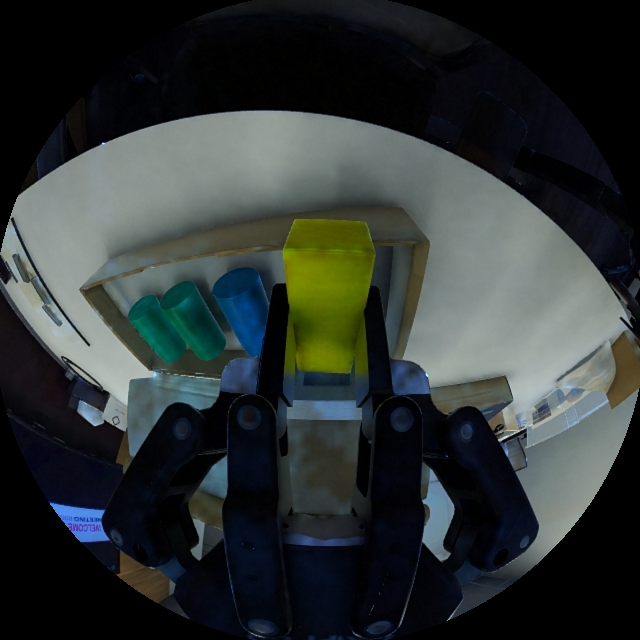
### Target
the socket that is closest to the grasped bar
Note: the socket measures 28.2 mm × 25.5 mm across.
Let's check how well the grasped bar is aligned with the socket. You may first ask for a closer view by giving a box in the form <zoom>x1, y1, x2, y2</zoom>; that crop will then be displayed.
<zoom>190, 240, 430, 480</zoom>
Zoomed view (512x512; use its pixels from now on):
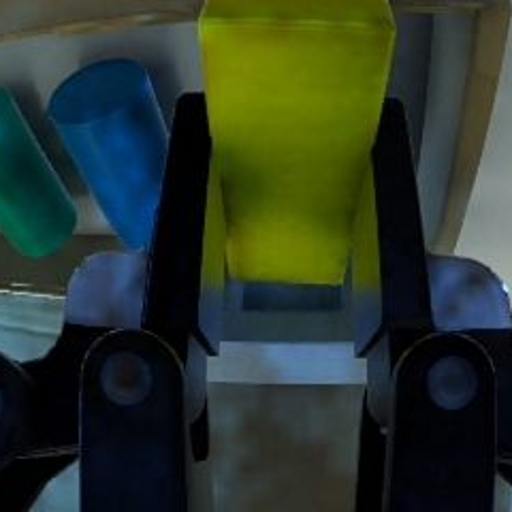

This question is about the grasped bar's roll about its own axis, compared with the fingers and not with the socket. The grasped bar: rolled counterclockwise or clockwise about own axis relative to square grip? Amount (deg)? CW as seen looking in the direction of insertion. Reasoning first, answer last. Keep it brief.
Across its leading end, its midline runs from (234, 240) to (341, 245)
Square in the fingers, that would run from (233, 241) to (341, 243)
So it's rolled about 2° clockwise
Answer: 2° clockwise

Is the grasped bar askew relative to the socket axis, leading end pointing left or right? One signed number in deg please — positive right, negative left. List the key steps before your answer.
Leading end at (287, 243)
50 mm back along its center line: (296, 47)
If it were straight, that would be at (257, 45)
The difference has a component of 38.0 px right
At about 6.92 px/mm, that's 38.0 / 6.92 = 5.5 mm
Its back end leans asin(5.5 / 50) = 6° that way, so its leading end points left
Answer: -6

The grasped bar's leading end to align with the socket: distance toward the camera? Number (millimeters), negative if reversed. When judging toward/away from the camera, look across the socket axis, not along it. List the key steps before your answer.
Leading end at (287, 243), socket at (287, 266)
Gap along the axis ≈ 18.2 mm
Pushed straight in, it lands at (293, 283)
Its miss has a component of 18.1 px toward the camera
Scale that way ≈ 3.36 px/mm
Offset = 18.1 / 3.36 = 5.4 mm
Answer: -5.4

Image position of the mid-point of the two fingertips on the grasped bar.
(291, 126)

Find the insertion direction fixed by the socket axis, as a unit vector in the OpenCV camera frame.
[0.10, 0.68, 0.73]

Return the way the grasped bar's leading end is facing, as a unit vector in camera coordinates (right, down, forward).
[-0.01, 0.67, 0.74]

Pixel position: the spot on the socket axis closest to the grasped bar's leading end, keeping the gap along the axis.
(280, 224)
